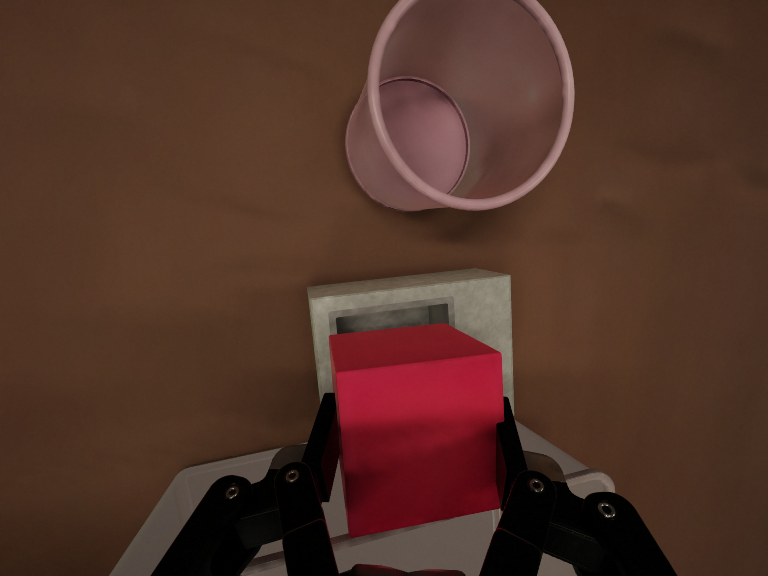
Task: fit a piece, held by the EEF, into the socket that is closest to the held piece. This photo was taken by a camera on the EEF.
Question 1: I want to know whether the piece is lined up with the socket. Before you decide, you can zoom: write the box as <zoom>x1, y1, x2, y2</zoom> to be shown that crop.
<zoom>210, 220, 480, 490</zoom>
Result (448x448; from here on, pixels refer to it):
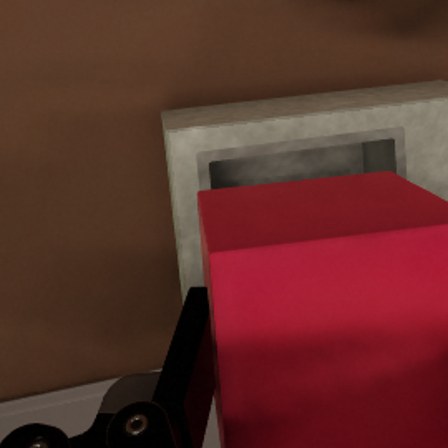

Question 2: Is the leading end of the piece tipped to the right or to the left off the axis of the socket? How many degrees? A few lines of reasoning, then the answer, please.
Leading end at [302, 276]
50 mm back along its center line: [345, 347]
If it were straight, that would be at [354, 357]
The difference has a component of 9.4 px to the left
At about 4.03 px/mm, that's 9.4 / 4.03 = 2.3 mm
Its rear end leans asin(2.3 / 50) = 3° that way, so its leading end points to the right
So: right, 3 degrees

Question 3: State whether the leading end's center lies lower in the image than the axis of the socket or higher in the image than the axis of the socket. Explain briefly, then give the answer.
Leading end at [302, 276], socket at [311, 241]
Gap along the axis ≈ 17.2 mm
Pushed straight in, it lands at [290, 256]
Its miss has a component of 13.5 px toward the bottom of the picture
Scale that way ≈ 2.81 px/mm
Offset = 13.5 / 2.81 = 4.8 mm
So: lower
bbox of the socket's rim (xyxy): [208, 137, 404, 346]
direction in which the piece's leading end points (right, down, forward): [-0.18, -0.09, 0.98]
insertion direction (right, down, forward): [-0.23, -0.14, 0.96]
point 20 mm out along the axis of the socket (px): [328, 262]
